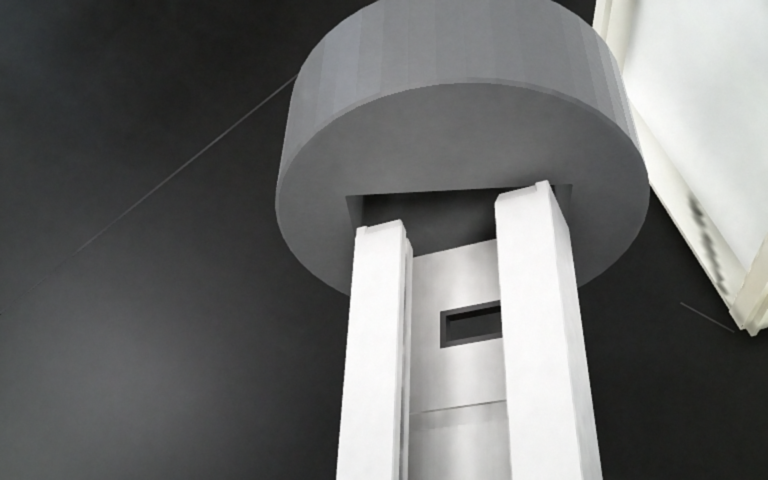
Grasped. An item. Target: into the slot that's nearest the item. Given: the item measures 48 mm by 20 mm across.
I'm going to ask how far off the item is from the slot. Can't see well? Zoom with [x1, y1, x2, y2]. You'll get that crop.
[190, 40, 630, 480]
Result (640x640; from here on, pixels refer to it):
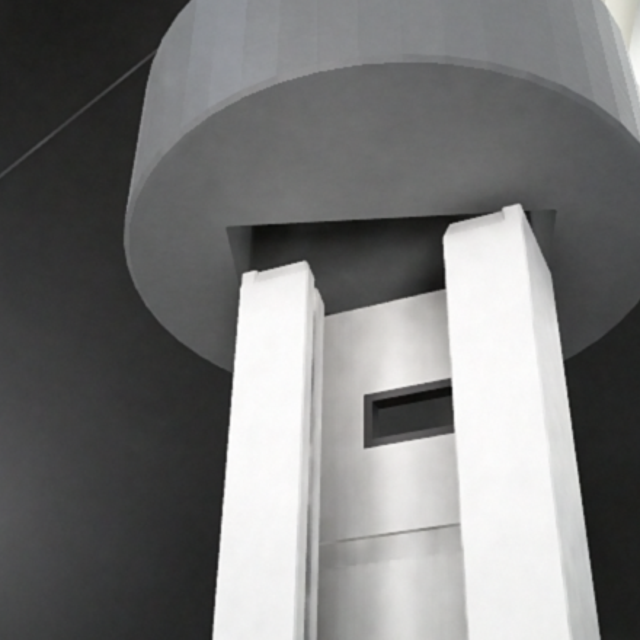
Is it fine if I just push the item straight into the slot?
No. Turn the item 19° clockwise, as seen from its tail end. Then push it straight in.
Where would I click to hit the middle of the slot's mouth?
(390, 266)
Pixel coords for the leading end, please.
(394, 273)
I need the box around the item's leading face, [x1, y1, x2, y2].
[241, 201, 551, 332]
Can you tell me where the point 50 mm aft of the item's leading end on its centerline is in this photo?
(402, 558)
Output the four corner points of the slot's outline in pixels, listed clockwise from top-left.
(225, 226), (556, 209), (543, 303), (246, 316)
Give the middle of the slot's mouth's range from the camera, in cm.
17.8 cm
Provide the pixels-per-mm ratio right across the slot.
5.9
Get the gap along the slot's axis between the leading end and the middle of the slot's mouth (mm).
1 mm
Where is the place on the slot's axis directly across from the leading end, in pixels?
(390, 272)
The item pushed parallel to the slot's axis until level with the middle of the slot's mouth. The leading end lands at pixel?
(394, 266)
